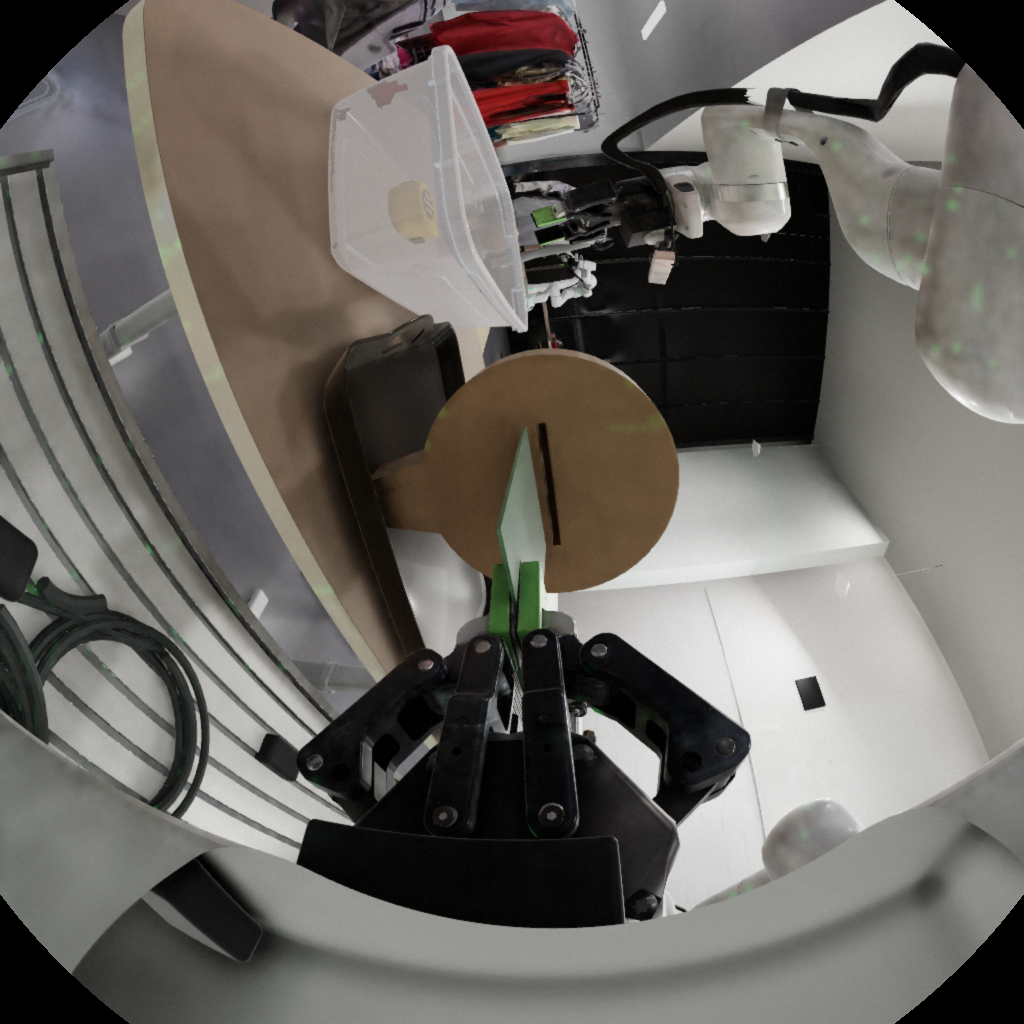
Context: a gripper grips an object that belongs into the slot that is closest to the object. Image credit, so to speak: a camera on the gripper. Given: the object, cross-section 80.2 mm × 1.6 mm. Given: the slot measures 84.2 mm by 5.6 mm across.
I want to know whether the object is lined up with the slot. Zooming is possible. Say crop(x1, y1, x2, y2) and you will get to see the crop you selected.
crop(420, 360, 650, 590)
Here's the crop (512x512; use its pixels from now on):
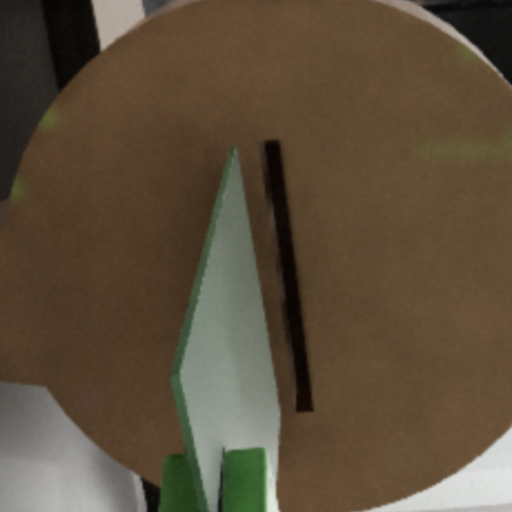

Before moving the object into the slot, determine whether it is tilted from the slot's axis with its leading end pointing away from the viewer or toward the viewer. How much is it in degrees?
0°
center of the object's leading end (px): (257, 287)
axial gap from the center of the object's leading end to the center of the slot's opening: 11 mm

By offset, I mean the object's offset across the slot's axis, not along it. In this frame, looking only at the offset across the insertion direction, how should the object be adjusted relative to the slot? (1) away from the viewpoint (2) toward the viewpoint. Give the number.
1

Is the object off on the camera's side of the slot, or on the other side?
the camera's side
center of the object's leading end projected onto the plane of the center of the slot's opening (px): (259, 271)
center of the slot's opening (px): (288, 284)
